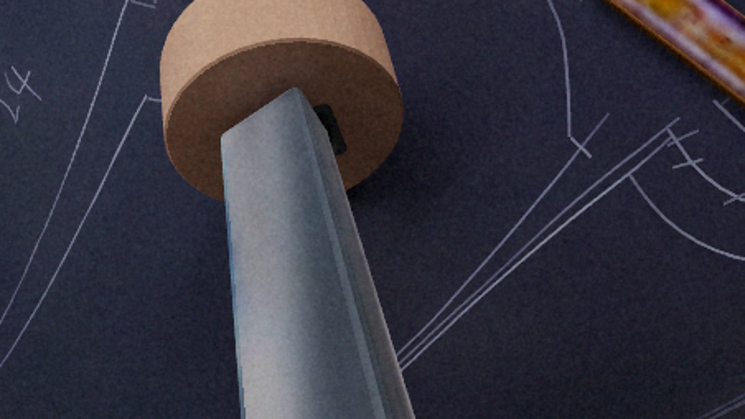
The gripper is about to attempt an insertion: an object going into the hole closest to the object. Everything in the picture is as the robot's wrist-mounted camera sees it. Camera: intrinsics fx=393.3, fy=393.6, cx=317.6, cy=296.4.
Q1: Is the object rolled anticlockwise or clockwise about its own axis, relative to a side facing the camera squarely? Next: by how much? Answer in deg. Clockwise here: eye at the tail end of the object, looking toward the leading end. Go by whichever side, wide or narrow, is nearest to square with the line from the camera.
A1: 24.6 degrees anticlockwise

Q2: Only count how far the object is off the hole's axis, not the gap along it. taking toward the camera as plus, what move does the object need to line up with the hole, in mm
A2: -26.3 mm

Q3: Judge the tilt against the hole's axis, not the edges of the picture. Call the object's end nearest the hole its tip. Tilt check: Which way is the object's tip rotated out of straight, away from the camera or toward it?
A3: The tip is rotated 14.6° away from the camera.

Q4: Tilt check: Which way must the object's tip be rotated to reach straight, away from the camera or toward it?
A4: The tip must be rotated 14.6° toward the camera.

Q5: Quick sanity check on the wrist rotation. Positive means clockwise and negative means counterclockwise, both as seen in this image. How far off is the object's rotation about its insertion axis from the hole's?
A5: -8.5°

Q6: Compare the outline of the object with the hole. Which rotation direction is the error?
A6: Counterclockwise

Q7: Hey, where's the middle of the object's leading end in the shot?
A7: (274, 132)

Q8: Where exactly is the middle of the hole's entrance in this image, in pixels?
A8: (288, 147)

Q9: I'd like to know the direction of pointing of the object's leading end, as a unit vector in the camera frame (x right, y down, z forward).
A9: [-0.18, -0.83, 0.53]

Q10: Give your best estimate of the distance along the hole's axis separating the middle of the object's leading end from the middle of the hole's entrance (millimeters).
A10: 11.7

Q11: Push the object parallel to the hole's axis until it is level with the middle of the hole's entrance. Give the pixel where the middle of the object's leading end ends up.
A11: (270, 111)
